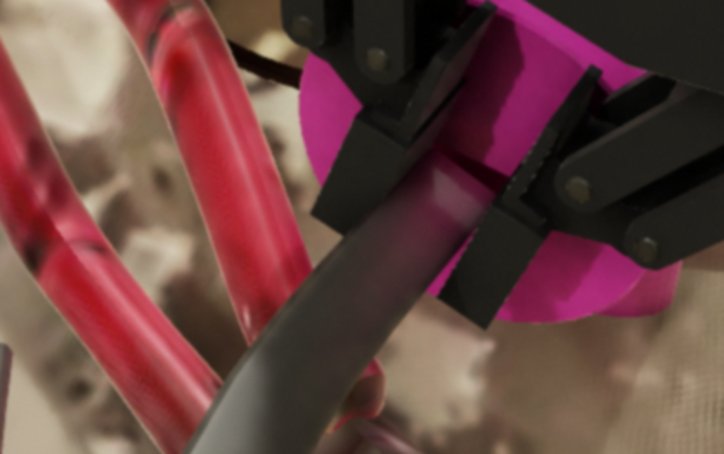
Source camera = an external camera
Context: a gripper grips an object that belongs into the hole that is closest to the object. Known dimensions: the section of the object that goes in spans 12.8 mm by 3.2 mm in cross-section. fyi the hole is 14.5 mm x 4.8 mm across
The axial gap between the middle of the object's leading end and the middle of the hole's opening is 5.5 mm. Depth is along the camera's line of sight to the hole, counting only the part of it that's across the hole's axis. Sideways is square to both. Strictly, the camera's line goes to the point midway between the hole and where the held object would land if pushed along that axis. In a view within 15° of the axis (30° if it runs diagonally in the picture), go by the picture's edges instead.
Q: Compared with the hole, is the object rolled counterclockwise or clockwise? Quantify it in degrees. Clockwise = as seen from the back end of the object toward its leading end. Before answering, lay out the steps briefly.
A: Across its leading end, its midline runs from (423, 150) to (497, 200)
Matched to the hole, that would run from (420, 158) to (501, 192)
So it's rolled about 14° clockwise
Answer: Clockwise, 14°
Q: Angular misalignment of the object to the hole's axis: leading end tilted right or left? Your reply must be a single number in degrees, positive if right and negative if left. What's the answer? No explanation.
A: -3
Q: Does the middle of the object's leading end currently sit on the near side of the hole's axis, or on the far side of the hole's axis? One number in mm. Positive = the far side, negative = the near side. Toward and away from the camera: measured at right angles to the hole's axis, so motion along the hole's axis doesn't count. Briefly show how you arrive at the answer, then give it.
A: Leading end at (460, 175), hole at (468, 170)
Gap along the axis ≈ 5.5 mm
Pushed straight in, it lands at (477, 152)
Its miss has a component of 19.4 px to the near side
Scale that way ≈ 5.03 px/mm
Offset = 19.4 / 5.03 = 3.9 mm
Answer: -3.9
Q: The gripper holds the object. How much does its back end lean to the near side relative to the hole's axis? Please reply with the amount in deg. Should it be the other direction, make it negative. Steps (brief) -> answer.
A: If it were straight, the object would be seen about 46° from end-on
It's seen about 38° from end-on
Its back end leans 46 - 38 = 8° to the near side, so its leading end points to the far side
Answer: +8
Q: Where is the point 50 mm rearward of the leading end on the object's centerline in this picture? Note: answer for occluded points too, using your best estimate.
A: (304, 417)
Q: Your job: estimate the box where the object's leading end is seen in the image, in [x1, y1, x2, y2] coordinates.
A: [422, 147, 499, 203]
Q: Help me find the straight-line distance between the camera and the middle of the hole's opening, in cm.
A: 19.6 cm
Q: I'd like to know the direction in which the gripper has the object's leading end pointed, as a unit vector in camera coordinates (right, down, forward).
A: [0.36, -0.48, 0.80]
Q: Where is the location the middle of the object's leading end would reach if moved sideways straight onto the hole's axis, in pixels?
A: (451, 193)
